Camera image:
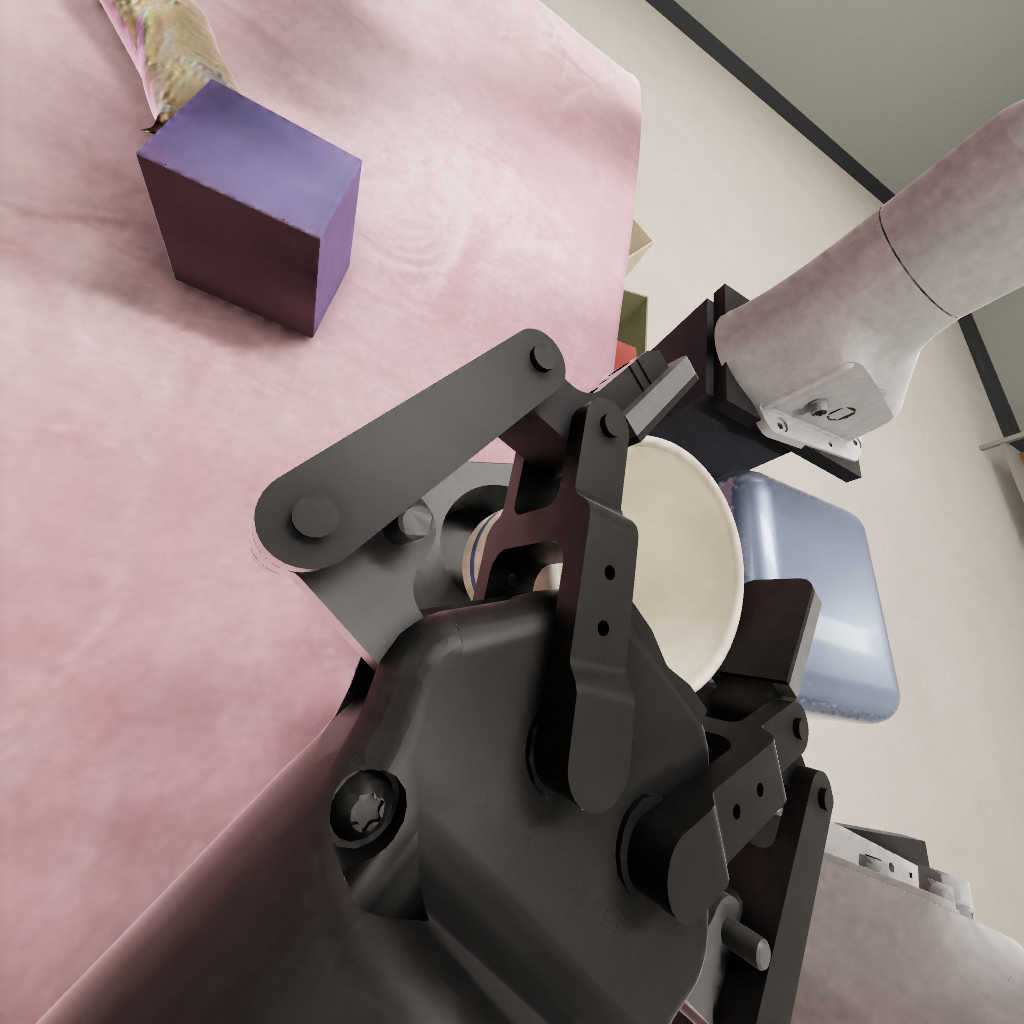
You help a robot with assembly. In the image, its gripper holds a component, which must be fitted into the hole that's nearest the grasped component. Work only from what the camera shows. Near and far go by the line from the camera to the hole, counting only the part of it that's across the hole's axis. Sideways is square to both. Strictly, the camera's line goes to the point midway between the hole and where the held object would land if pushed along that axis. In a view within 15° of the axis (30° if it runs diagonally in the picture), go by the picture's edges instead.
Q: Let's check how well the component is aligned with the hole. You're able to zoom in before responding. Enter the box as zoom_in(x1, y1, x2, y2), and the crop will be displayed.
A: zoom_in(310, 360, 660, 710)
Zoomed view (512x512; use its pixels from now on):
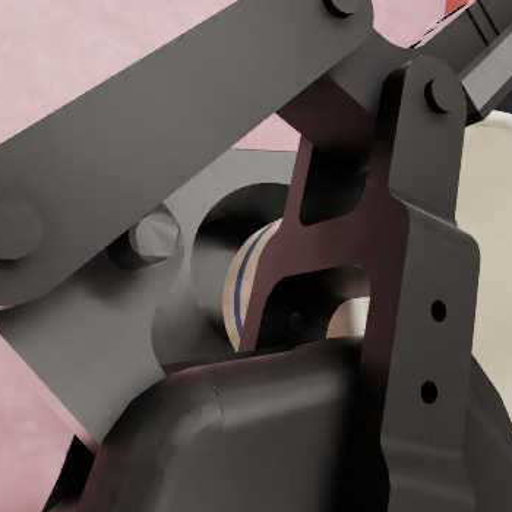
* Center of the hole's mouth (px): (283, 270)
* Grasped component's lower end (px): (300, 301)
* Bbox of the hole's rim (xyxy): [191, 182, 365, 366]
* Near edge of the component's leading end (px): (229, 341)
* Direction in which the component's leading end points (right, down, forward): [-0.47, 0.12, 0.87]
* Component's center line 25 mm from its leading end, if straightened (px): (338, 283)
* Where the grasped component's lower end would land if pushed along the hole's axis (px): (287, 308)
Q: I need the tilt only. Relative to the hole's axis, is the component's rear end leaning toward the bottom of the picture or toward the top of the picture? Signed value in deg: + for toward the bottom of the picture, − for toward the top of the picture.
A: 11
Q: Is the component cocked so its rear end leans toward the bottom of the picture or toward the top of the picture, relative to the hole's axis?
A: Down
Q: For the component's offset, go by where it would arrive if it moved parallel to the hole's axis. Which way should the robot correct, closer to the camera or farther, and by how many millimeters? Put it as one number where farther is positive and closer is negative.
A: +5.1 mm
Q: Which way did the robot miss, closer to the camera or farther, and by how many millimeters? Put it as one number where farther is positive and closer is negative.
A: -5.1 mm
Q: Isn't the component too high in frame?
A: No
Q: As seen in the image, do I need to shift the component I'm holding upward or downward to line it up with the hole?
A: upward
